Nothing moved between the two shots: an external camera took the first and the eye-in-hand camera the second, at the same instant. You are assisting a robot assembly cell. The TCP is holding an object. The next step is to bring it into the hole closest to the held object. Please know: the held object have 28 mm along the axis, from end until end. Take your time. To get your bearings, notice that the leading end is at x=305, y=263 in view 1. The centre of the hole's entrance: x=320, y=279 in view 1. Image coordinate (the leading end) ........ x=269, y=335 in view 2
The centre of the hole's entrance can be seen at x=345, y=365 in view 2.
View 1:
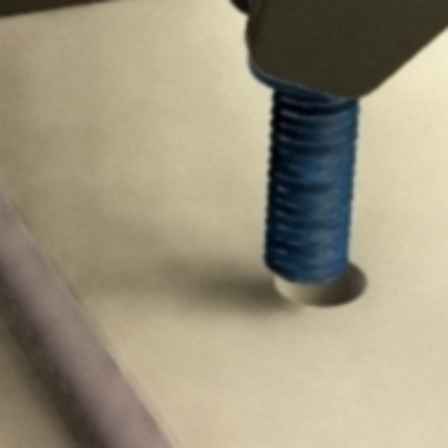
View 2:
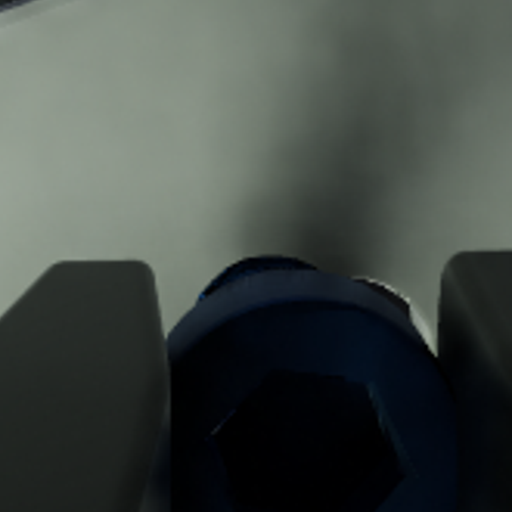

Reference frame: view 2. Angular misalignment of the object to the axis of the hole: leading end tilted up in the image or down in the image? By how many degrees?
Up, 1°

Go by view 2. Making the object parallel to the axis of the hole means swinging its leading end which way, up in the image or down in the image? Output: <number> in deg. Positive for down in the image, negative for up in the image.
1

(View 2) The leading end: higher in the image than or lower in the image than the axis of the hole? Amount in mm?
Higher, 2.2 mm

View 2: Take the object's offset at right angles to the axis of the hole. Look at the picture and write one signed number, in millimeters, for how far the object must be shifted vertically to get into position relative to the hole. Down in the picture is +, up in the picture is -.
+2.2 mm

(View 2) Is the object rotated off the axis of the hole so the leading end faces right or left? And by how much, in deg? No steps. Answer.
Left, 1°

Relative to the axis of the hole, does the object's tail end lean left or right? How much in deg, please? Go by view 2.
Right, 1°

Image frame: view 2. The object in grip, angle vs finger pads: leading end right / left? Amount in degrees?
Right, 2°
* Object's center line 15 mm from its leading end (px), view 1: x=314, y=123
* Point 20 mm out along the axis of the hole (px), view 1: x=329, y=100
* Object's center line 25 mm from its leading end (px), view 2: x=300, y=440
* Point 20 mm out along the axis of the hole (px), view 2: x=372, y=440
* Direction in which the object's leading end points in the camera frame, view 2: [0.03, -0.09, 1.00]
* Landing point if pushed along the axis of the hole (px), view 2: x=267, y=321
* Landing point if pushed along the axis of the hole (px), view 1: x=303, y=303

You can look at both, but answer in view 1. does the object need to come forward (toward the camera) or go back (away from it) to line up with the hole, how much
back, 4.3 mm

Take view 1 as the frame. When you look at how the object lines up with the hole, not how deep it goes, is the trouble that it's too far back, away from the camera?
No

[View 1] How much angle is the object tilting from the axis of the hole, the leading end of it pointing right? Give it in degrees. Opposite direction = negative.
-1
